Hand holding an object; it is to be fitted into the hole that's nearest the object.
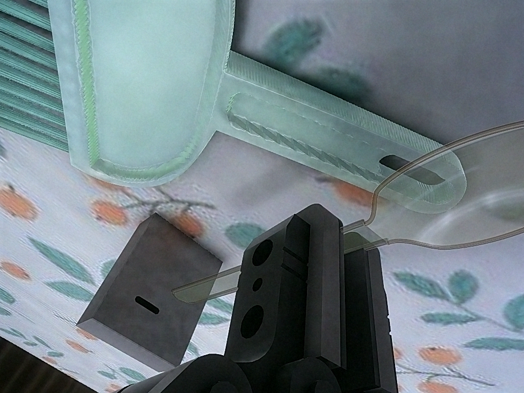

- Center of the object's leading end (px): [178, 298]
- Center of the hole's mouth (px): [147, 305]
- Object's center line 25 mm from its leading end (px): [217, 284]
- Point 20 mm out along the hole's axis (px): [171, 295]
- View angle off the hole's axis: 28 deg
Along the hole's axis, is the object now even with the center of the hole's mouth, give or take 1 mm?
No
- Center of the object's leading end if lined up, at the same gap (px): [180, 291]
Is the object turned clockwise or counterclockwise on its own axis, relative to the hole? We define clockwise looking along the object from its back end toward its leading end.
Counterclockwise
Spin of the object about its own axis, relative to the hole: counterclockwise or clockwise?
Counterclockwise
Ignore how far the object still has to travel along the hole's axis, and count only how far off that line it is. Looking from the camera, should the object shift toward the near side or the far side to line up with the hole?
Far side
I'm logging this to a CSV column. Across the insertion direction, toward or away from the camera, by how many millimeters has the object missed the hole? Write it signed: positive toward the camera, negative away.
1.6
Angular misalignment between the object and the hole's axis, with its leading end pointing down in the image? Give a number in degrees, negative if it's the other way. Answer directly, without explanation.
-1
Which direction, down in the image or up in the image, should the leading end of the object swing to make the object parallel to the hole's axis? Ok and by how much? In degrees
Down, 1 deg
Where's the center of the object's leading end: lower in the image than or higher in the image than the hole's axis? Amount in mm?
Lower, 2.1 mm
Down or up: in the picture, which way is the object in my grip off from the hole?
down
